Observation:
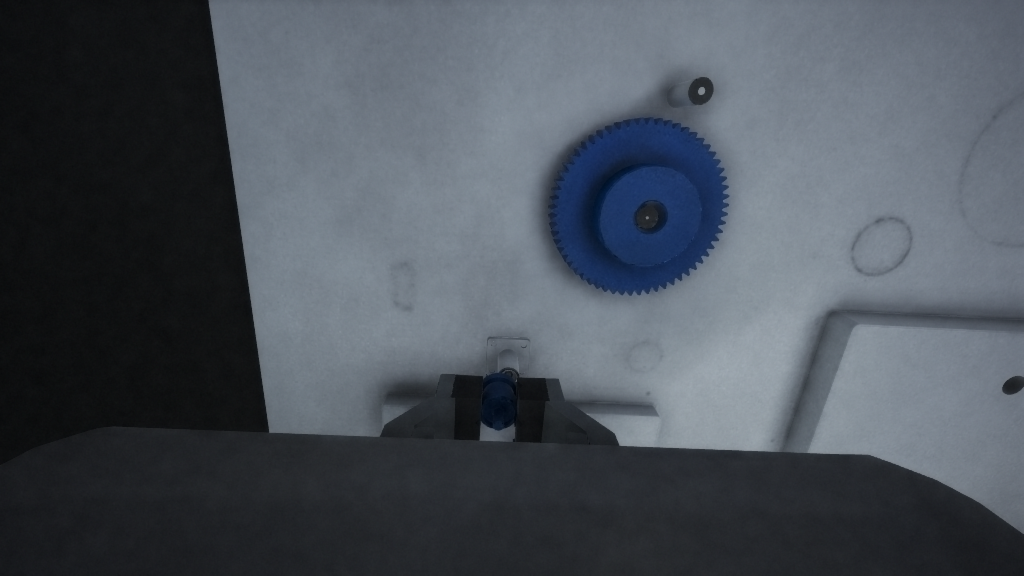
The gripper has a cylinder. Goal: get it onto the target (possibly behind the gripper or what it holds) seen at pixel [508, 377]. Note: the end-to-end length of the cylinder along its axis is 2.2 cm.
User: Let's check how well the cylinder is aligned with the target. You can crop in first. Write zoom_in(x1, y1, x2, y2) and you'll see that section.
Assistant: zoom_in(450, 340, 550, 440)
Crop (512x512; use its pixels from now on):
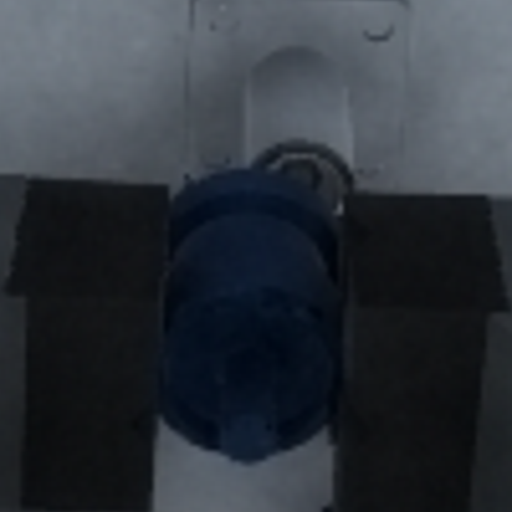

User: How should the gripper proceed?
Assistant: Move the cylinder 3.9 mm right and 1.8 mm toward the camera. Then guide it straight on.

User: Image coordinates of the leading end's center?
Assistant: (247, 252)

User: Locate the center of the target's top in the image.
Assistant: (299, 193)

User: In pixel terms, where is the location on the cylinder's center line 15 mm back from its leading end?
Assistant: (246, 374)

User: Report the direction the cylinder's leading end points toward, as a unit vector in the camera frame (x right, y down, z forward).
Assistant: [-0.03, -0.31, 0.95]

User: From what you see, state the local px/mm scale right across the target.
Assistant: 13.5

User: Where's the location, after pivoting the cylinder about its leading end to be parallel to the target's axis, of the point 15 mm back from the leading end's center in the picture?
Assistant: (246, 378)

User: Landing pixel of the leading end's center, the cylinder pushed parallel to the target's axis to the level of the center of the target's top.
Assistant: (247, 216)
